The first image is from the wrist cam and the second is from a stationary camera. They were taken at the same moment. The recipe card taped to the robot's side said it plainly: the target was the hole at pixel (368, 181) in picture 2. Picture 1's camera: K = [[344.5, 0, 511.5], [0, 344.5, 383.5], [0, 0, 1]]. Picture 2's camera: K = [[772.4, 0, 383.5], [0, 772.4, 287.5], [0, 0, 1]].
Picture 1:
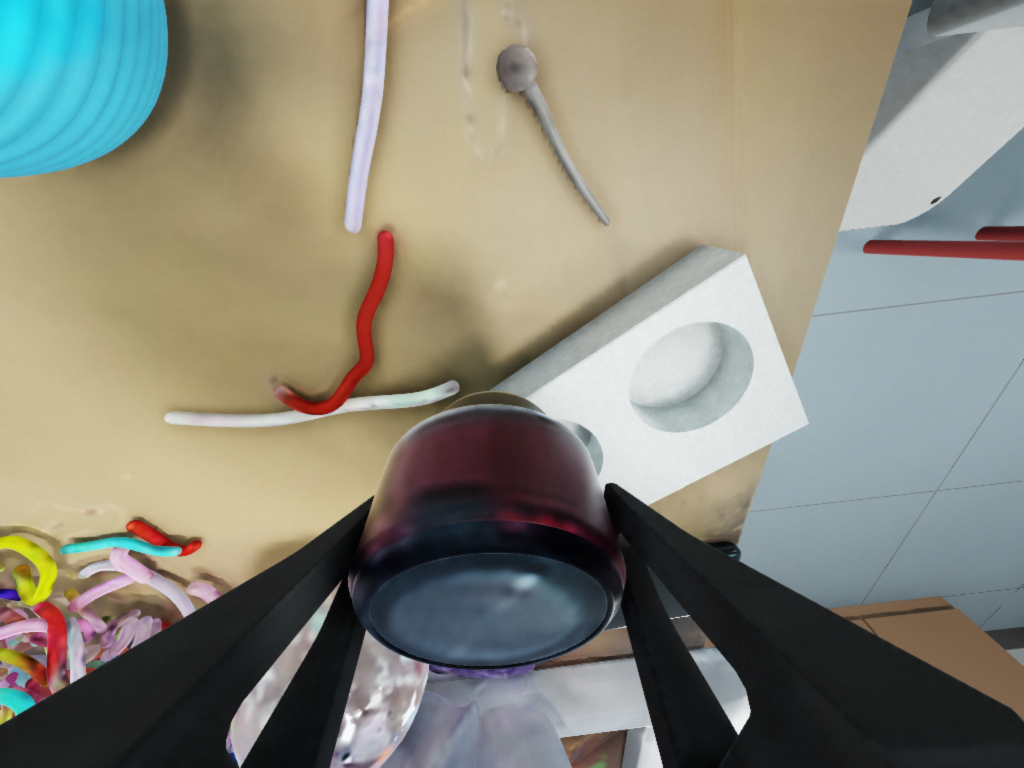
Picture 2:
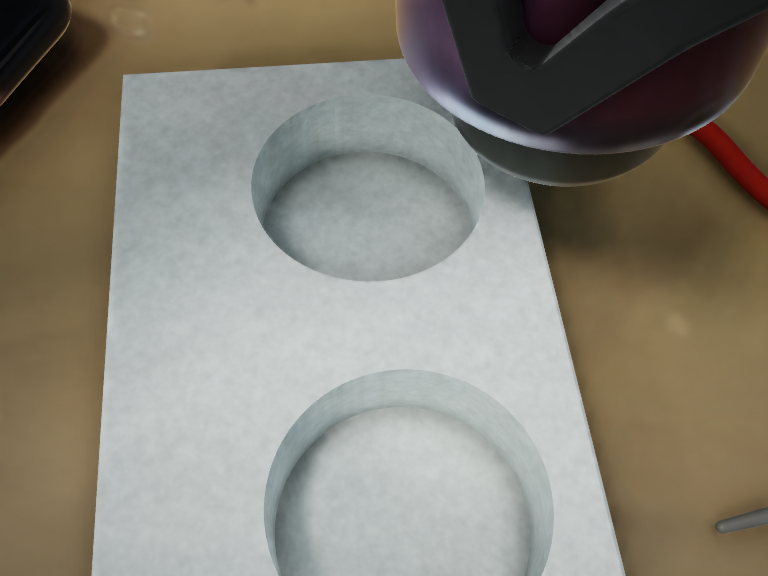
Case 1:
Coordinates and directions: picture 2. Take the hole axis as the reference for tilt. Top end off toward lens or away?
away
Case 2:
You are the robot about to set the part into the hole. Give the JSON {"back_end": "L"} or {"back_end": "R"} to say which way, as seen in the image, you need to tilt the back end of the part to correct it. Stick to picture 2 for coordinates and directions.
{"back_end": "R"}
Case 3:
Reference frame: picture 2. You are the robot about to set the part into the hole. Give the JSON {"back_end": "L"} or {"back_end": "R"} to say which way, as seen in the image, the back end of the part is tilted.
{"back_end": "L"}
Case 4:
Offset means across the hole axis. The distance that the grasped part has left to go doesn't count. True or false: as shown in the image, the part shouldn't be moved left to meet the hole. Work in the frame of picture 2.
False
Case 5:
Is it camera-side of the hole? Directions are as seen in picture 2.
No.
